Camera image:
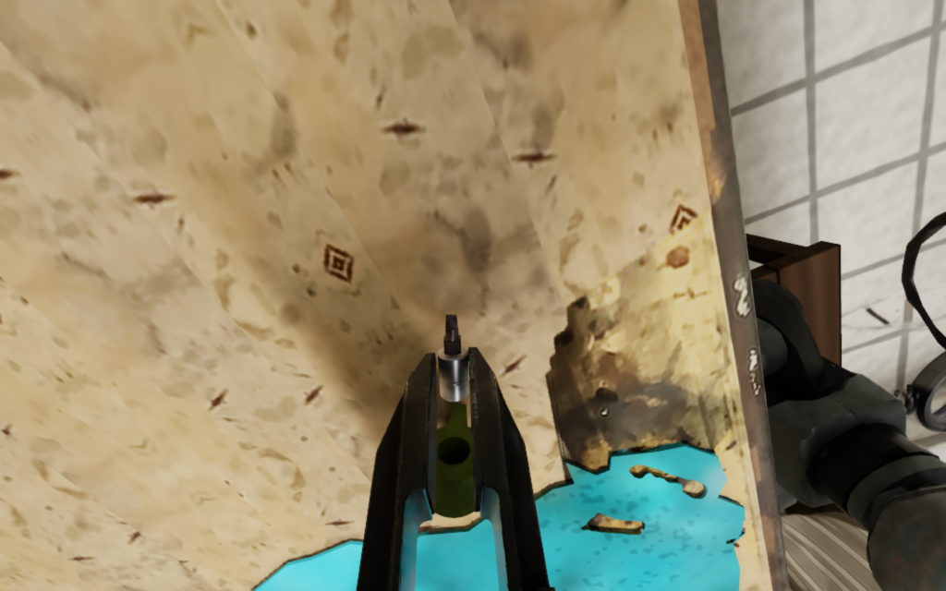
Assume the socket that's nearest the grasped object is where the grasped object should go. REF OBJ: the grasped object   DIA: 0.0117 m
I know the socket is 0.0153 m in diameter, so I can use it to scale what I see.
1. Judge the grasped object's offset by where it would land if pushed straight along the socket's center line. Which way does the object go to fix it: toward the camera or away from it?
Away from the camera, 3 mm.
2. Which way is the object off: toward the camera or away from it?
Toward the camera, 3 mm.
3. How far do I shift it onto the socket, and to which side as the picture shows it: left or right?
2 mm to the left
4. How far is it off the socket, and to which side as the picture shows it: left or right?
2 mm to the right
